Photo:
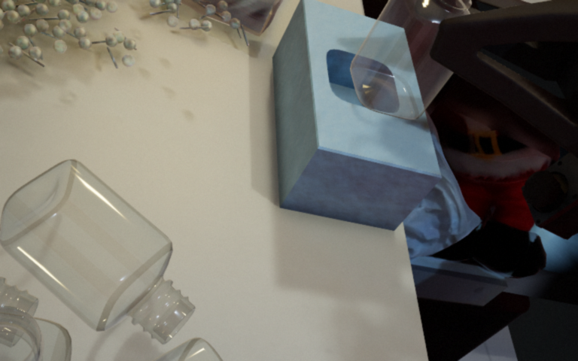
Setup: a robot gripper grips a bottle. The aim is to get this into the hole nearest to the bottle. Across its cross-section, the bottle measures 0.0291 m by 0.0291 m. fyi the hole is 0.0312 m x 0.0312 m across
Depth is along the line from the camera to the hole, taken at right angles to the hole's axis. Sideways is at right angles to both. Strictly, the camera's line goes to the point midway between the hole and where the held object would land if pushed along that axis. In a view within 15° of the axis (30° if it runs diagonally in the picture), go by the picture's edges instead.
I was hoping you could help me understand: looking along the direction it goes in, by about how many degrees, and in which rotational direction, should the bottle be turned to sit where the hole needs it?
2.3° clockwise

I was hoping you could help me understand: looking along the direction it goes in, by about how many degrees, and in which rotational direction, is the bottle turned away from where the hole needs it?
2.3° counterclockwise

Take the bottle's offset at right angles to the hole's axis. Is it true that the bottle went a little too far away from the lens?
No

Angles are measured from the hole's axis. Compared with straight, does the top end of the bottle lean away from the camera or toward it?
away

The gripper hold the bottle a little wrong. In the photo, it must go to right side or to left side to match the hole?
Left side

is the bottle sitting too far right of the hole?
yes

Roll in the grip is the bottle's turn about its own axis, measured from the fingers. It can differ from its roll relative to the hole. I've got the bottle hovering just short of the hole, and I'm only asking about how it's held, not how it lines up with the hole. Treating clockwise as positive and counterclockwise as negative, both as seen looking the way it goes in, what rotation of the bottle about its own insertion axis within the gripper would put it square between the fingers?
3.5°
